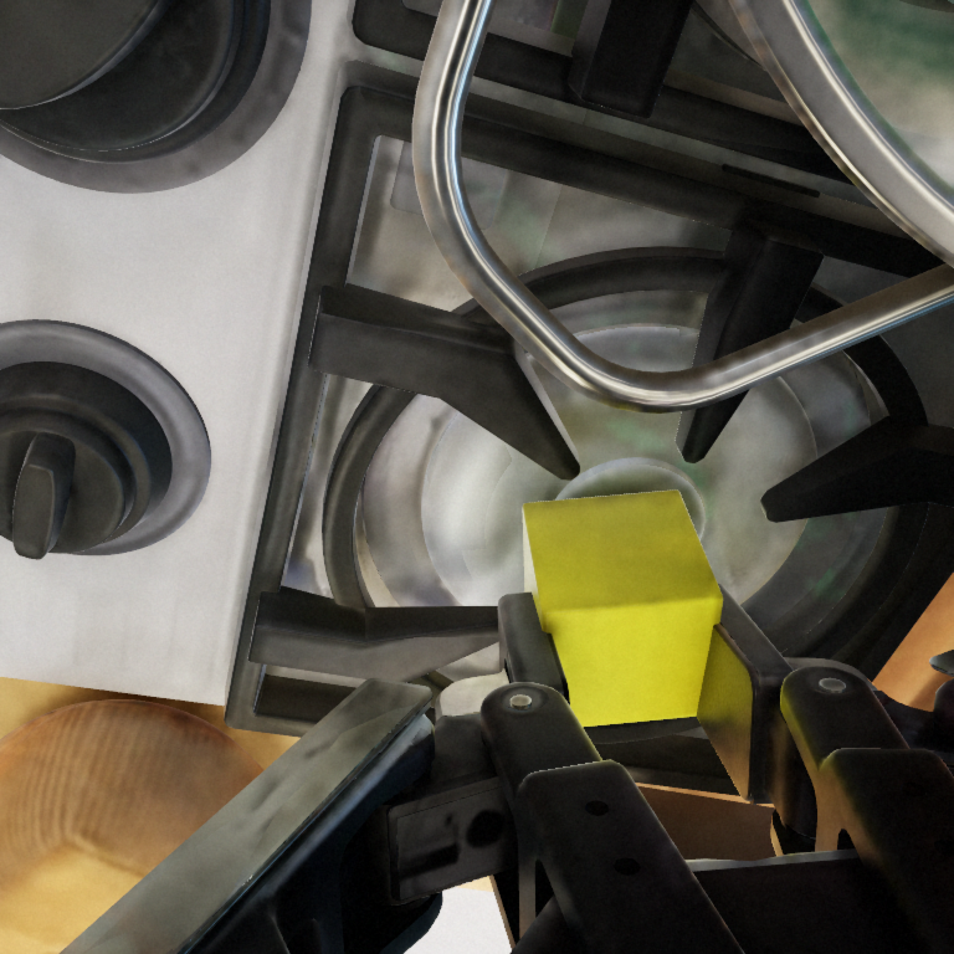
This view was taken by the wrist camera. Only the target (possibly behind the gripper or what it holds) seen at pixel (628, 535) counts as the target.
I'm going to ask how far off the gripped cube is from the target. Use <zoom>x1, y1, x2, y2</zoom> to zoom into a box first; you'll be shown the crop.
<zoom>460, 400, 790, 730</zoom>
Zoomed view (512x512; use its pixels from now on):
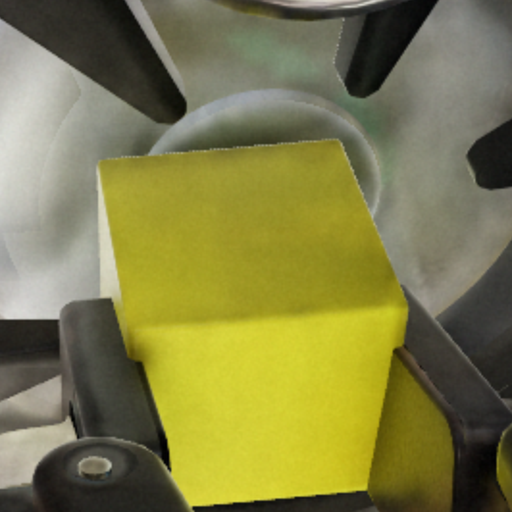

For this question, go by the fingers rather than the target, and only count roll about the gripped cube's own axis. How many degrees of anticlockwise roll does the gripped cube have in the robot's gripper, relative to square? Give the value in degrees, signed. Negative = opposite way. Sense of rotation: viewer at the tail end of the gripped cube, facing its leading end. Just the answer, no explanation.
2.6

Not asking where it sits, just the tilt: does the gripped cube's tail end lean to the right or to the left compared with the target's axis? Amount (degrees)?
0.4° left

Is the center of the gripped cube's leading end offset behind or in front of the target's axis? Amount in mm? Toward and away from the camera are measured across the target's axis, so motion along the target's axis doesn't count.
1.7 mm behind

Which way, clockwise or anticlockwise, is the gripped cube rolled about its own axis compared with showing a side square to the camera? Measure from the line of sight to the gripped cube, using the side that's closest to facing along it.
clockwise

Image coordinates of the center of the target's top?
[262, 209]

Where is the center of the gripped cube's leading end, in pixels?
[215, 239]

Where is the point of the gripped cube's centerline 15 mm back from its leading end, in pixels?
[238, 324]

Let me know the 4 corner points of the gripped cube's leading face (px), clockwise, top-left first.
[96, 157], [340, 135], [323, 313], [101, 333]

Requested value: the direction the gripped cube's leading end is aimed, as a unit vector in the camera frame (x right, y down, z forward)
[-0.07, -0.59, 0.80]

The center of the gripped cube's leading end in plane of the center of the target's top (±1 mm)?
yes

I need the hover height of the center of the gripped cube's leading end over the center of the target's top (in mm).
0.9

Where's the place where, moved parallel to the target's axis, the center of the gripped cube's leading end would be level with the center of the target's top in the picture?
[214, 234]

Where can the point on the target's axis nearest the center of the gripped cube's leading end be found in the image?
[263, 213]
